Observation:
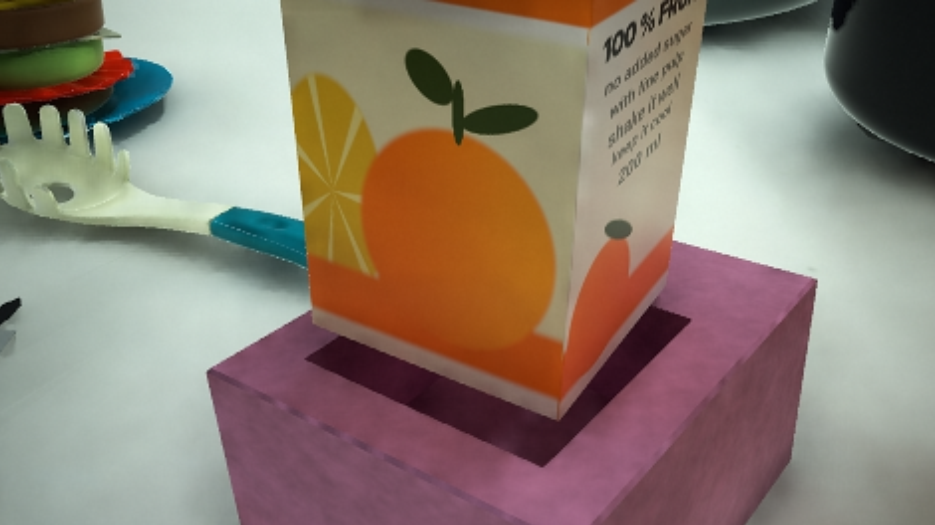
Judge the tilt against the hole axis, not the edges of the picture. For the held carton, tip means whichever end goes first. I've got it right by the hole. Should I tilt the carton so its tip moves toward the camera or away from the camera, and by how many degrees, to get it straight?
Tip toward the camera, 3°

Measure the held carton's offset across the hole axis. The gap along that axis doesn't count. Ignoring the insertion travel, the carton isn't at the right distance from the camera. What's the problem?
It's too far from the camera.

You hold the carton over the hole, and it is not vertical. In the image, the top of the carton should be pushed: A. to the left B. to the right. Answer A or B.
A

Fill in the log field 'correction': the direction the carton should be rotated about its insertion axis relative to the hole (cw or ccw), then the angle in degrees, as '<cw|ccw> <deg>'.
cw 7
